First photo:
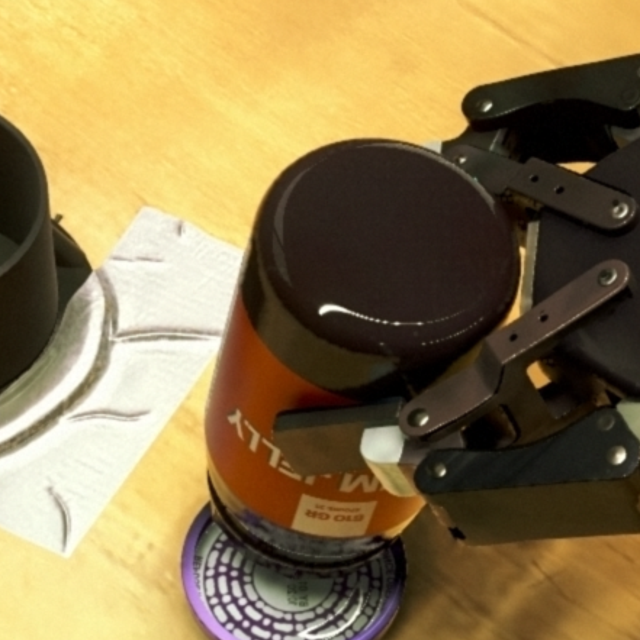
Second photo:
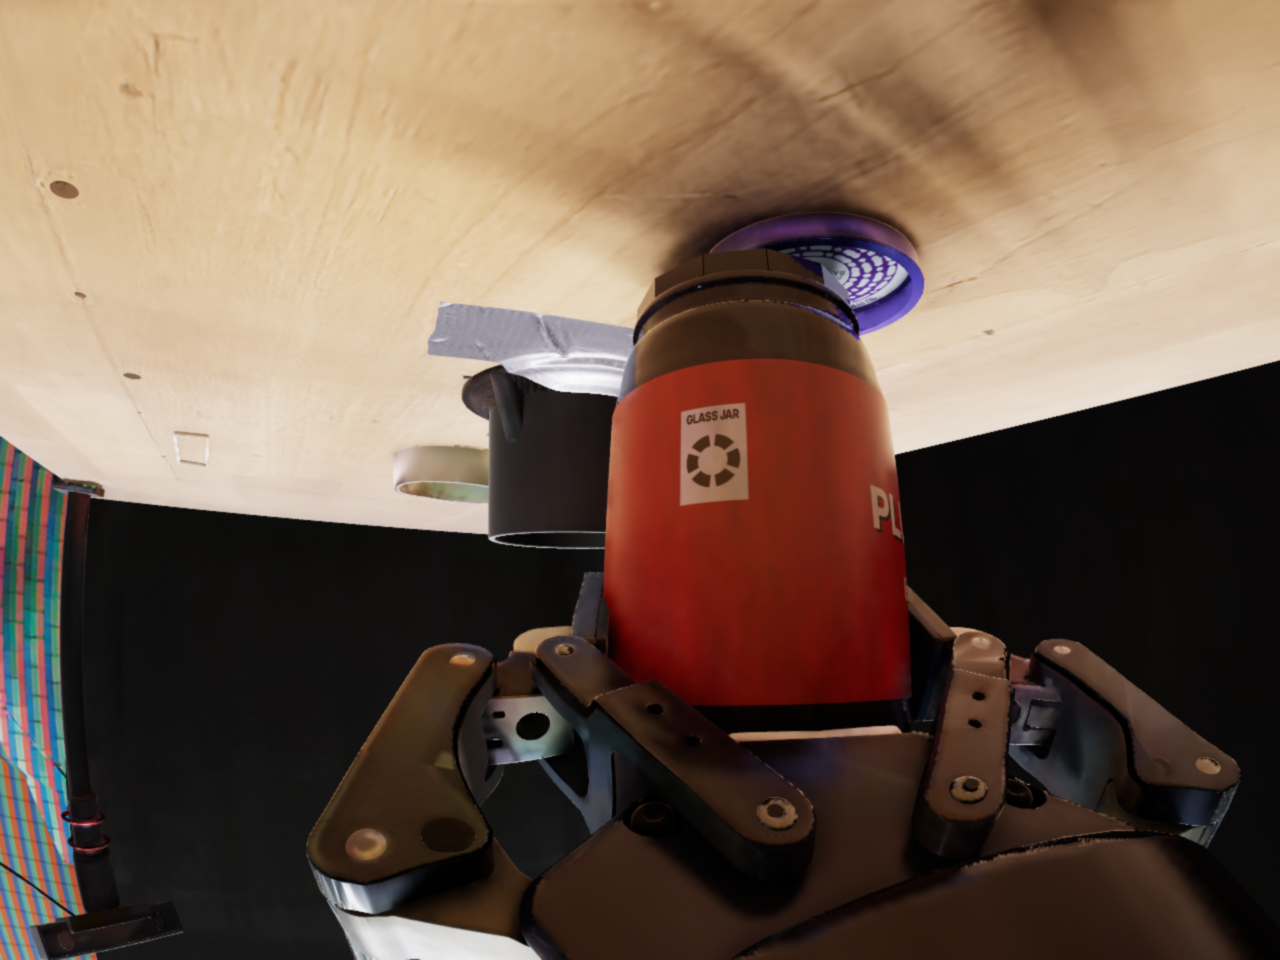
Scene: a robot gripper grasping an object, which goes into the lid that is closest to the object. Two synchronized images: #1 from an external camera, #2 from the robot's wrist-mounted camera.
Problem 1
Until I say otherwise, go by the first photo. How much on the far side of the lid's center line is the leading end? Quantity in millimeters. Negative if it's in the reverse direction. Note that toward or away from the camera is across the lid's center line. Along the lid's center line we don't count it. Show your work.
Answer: The first photo: leading end at (306, 494), lid at (294, 564)
The second photo: leading end at (744, 312), lid at (811, 298)
Let g be the gap along the axis, d the offset away from the first photo's camera, and s the offset to the right in the first photo
s ≈ 2.2 mm
In the first photo it looks 20.9 mm out along the axis: 0.49 g + 0.87 d = 20.9
In the second photo it looks 2.1 mm out along the axis: 0.9 g - 0.11 d - 0.43 s = 2.1
Solving: g = 5.9 mm, d = 20.7 mm
Answer: 20.7
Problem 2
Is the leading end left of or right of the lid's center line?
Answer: Right
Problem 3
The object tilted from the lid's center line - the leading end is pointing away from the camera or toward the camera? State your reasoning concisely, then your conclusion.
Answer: If it were straight, the object would be seen about 31° from end-on
It's seen about 33° from end-on
Its back end leans 33 - 31 = 2° away from the camera, so its leading end points toward the camera
Answer: Toward
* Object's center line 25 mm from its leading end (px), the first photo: (321, 449)
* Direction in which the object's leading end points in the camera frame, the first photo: [-0.22, 0.57, 0.80]
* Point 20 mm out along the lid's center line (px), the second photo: (818, 361)
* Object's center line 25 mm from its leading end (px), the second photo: (748, 391)
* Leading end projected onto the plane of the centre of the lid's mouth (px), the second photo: (742, 293)
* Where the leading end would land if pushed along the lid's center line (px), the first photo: (305, 504)
